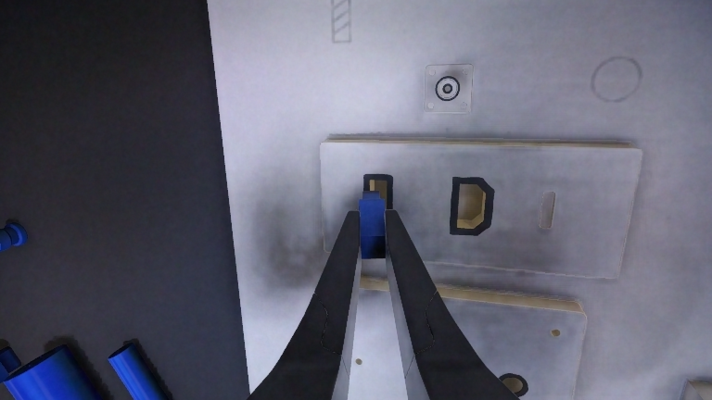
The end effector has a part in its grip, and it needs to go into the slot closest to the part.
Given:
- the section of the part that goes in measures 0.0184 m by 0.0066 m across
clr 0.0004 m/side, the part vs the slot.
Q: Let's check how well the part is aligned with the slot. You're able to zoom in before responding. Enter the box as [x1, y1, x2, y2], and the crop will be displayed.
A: [300, 160, 420, 280]
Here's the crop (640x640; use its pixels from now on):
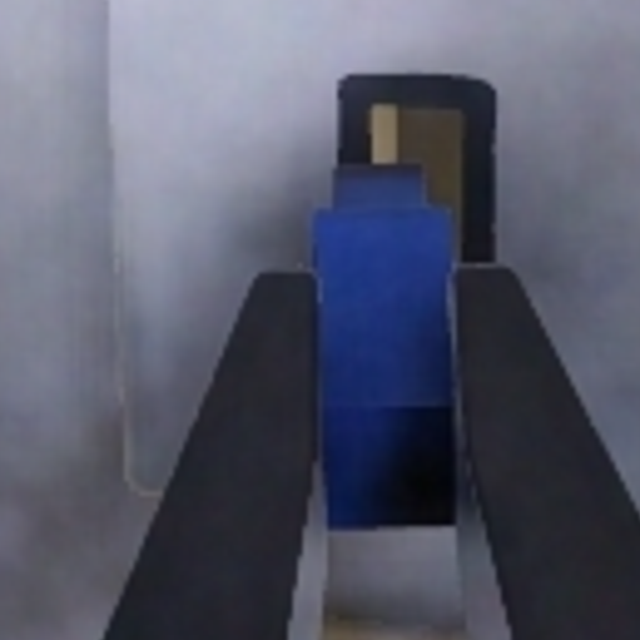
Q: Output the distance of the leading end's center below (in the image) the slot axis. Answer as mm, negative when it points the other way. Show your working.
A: Leading end at (380, 270), slot at (415, 229)
Gap along the axis ≈ 3.3 mm
Pushed straight in, it lands at (389, 257)
Its miss has a component of 30.1 px toward the bottom of the picture
Scale that way ≈ 12.29 px/mm
Offset = 30.1 / 12.29 = 2.4 mm
So: 2.4
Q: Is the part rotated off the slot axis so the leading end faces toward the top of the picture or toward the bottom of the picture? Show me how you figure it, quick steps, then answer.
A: Leading end at (380, 270)
20 mm back along its center line: (388, 419)
If it were straight, that would be at (321, 358)
The difference has a component of 59.8 px toward the bottom of the picture
At about 13.87 px/mm, that's 59.8 / 13.87 = 4.3 mm
Its tail end leans asin(4.3 / 20) = 12° that way, so its leading end points toward the top of the picture
So: up
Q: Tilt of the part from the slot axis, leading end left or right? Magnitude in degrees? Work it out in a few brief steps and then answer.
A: Leading end at (380, 270)
20 mm back along its center line: (388, 419)
If it were straight, that would be at (321, 358)
The difference has a component of 64.8 px right
At about 14.55 px/mm, that's 64.8 / 14.55 = 4.5 mm
Its tail end leans asin(4.5 / 20) = 13° that way, so its leading end points left
So: left, 13°
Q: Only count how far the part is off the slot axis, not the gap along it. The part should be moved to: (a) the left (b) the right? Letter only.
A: b
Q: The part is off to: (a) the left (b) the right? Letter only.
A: a
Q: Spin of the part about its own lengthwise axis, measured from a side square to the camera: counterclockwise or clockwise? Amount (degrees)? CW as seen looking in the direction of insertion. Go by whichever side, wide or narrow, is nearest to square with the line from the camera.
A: clockwise, 2°
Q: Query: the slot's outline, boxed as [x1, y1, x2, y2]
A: [367, 104, 464, 350]
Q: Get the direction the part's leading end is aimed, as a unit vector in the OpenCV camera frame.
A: [0.01, -0.48, 0.88]
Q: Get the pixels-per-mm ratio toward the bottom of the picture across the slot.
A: 12.4
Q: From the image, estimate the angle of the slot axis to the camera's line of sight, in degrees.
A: 20°
